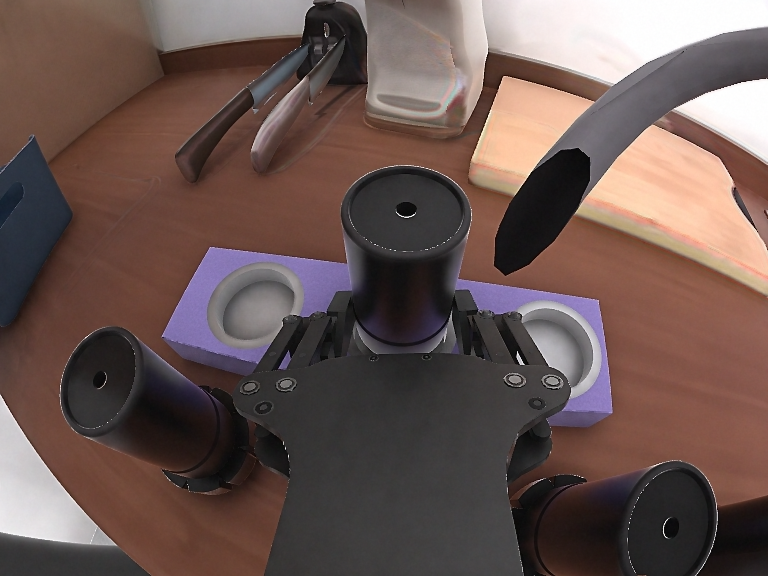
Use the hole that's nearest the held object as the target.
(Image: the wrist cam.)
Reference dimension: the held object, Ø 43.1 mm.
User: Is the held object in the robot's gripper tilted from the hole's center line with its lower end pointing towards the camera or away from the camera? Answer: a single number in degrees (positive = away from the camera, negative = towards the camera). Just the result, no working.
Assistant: 4
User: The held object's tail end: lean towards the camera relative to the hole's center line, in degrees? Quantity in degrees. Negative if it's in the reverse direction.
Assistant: 4
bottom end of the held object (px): (401, 318)
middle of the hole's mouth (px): (399, 326)
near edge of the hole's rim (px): (397, 369)
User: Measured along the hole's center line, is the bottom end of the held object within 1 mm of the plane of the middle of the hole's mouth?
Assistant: no
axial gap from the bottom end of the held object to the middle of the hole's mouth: 7.1 mm
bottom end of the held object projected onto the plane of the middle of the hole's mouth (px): (401, 326)
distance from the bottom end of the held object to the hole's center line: 0.7 mm
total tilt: 4°
